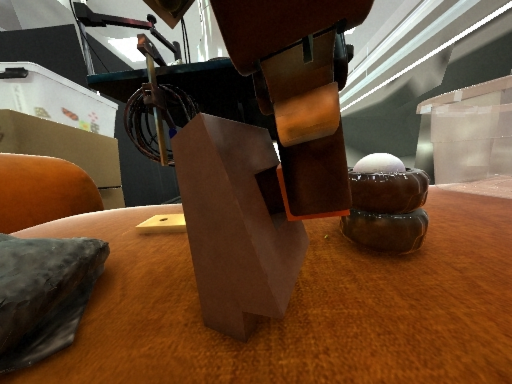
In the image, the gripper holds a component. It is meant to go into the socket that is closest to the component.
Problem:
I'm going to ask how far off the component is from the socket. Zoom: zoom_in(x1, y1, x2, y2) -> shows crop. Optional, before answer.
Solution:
zoom_in(210, 140, 360, 290)
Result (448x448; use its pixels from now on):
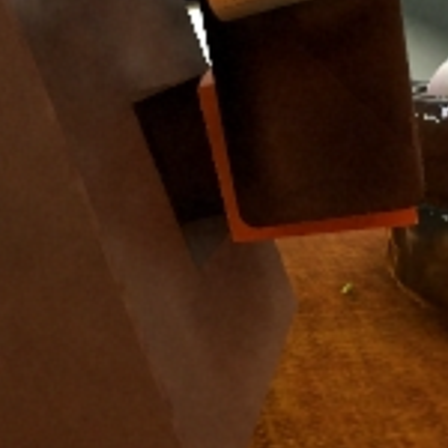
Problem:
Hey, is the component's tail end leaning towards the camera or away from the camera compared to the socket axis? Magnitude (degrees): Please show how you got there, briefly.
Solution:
If it were straight, the component would be seen about 68° from end-on
It's seen about 82° from end-on
Its tail end leans 82 - 68 = 14° away from the camera, so its leading end points towards the camera
Answer: away, 14°
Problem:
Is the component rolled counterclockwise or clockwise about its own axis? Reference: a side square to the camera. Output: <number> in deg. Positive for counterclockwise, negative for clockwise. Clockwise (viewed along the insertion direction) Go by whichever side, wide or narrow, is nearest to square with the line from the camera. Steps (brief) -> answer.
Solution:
Across its leading end, its midline runs from (207, 69) to (237, 206)
Square to the camera, that would run from (210, 68) to (235, 213)
So it's rolled about 18° counterclockwise
Answer: 18
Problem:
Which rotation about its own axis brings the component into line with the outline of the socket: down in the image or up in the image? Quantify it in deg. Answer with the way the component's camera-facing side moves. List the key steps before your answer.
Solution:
Across its leading end, its midline runs from (207, 69) to (237, 206)
Matched to the socket, that would run from (208, 68) to (236, 210)
So it's rolled about 10° down in the image
Answer: up, 10°
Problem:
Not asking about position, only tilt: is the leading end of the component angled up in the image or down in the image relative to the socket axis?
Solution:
up
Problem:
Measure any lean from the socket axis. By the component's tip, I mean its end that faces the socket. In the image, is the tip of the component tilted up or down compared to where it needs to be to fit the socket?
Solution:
up
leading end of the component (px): (223, 141)
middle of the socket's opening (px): (198, 159)
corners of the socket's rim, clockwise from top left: (127, 93), (199, 74), (249, 207), (197, 272)
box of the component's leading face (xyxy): [196, 56, 241, 243]
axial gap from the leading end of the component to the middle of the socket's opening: 5.8 mm
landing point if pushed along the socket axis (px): (194, 150)
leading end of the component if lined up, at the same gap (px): (227, 150)
